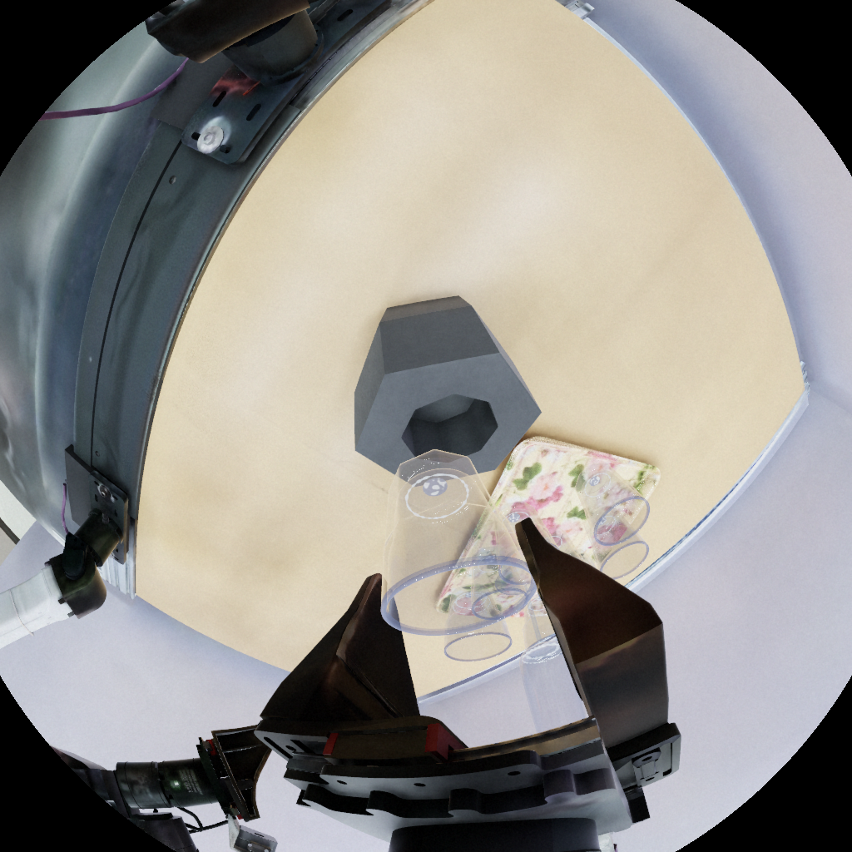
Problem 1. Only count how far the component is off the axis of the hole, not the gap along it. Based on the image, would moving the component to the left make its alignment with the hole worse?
Yes
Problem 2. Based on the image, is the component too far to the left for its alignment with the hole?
Yes
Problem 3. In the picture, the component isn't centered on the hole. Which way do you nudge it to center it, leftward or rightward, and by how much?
Rightward, 16 mm
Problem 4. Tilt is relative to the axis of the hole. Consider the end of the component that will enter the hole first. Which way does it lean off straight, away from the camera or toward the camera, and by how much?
Away from the camera, 12°
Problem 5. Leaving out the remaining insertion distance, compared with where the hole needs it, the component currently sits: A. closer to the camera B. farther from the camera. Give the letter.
B
